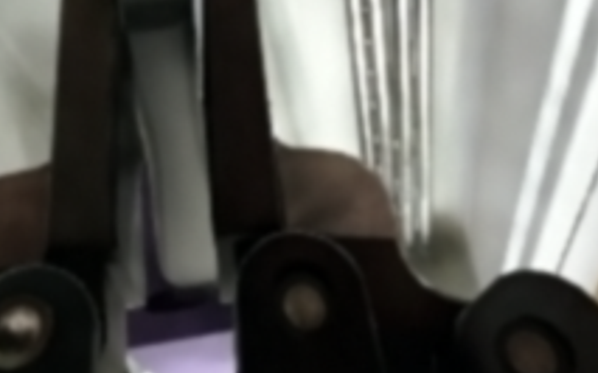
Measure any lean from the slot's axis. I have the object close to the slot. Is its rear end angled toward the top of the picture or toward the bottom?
Bottom
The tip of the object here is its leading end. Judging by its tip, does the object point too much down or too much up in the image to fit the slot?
up
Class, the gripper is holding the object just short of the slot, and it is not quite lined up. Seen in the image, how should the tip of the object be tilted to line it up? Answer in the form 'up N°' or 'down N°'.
down 2.7°
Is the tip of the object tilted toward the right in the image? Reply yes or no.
no
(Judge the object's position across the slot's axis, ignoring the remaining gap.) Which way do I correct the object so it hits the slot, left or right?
left
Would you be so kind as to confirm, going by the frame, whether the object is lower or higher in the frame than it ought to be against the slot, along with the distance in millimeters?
Higher, 2.7 mm
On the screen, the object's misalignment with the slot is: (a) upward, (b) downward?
(a) upward
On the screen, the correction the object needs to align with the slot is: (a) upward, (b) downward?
(b) downward
